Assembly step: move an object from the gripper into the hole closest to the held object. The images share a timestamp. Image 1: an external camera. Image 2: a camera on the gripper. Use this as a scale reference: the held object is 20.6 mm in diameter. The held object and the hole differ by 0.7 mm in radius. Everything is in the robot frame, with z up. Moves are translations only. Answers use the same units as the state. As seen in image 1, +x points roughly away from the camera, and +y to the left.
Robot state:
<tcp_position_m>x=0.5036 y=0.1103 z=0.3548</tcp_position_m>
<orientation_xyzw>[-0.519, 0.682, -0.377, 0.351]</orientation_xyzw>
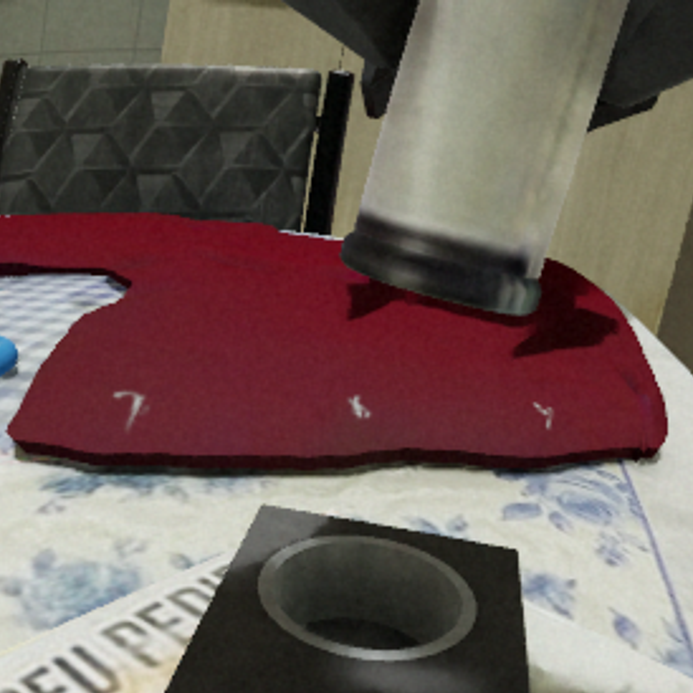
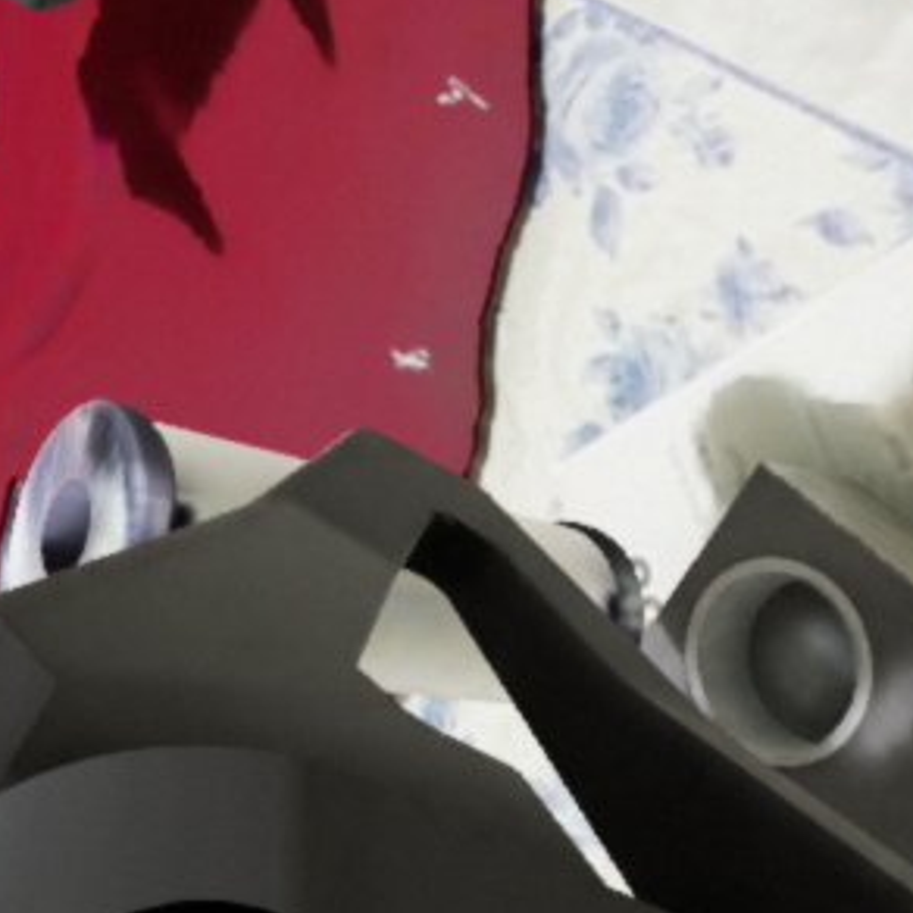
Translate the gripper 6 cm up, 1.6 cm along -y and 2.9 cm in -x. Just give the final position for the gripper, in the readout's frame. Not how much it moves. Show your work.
Now at x=0.5036 y=0.1103 z=0.3548
Move by x=-0.0290 y=-0.0160 z=0.0600
x: 0.5036 - 0.0290 = 0.4746
y: 0.1103 - 0.0160 = 0.0943
z: 0.3548 + 0.0600 = 0.4148
=> x=0.4746 y=0.0943 z=0.4148
